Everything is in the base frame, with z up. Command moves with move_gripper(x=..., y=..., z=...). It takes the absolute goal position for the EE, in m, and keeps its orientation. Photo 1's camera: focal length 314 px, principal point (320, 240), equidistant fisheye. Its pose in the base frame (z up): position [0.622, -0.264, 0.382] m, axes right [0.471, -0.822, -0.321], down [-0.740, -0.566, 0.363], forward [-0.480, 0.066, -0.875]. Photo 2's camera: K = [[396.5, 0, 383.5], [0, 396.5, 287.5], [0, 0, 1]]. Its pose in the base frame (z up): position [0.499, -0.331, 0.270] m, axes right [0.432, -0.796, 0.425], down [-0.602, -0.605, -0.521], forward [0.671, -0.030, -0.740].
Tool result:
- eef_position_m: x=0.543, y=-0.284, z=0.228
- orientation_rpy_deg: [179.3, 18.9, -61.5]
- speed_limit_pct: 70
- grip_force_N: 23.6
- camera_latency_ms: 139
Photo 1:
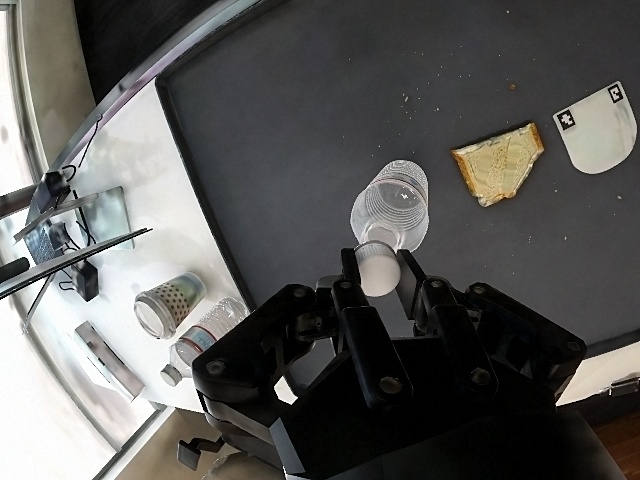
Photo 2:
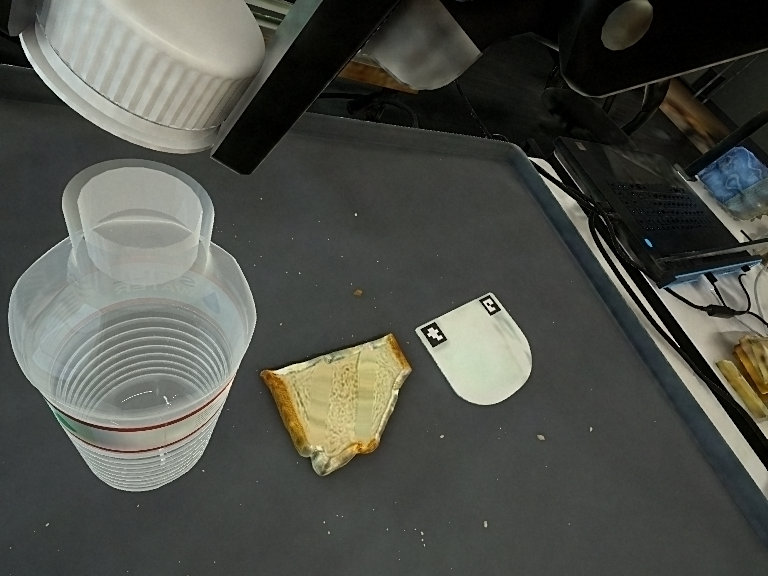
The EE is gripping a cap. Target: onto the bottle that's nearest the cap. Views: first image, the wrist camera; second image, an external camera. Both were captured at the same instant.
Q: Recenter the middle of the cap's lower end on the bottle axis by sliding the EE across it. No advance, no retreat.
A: move_gripper(x=0.543, y=-0.284, z=0.228)
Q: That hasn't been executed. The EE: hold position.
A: move_gripper(x=0.543, y=-0.284, z=0.228)
